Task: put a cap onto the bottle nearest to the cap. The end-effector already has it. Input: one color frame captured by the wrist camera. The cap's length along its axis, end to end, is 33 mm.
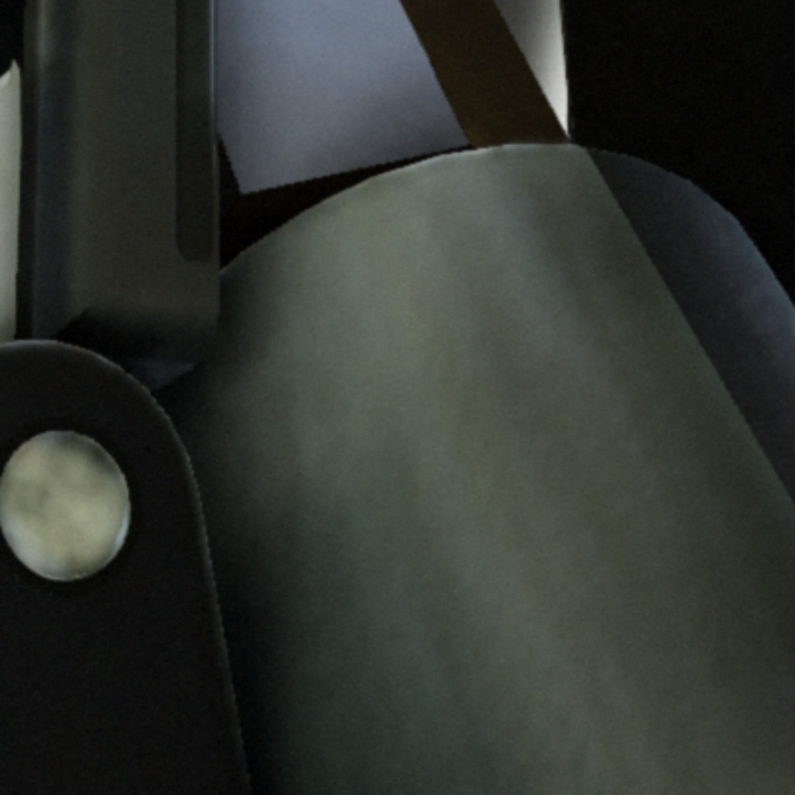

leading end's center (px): x=434, y=415
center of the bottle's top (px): x=365, y=385
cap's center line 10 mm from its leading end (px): x=516, y=596
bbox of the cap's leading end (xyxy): [80, 125, 760, 679]
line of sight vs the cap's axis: 49.6 degrees
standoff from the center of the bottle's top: 3 mm
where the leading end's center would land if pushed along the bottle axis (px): x=413, y=365
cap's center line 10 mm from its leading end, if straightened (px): x=507, y=591
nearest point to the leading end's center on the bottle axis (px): x=385, y=436

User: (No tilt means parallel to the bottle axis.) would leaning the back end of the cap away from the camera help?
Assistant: no

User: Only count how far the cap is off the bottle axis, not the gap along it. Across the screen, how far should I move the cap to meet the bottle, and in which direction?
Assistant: 2 mm to the left

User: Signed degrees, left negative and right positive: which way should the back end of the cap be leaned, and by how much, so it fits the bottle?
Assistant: -1.5°

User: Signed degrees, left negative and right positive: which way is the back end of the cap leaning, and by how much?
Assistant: +1.5°
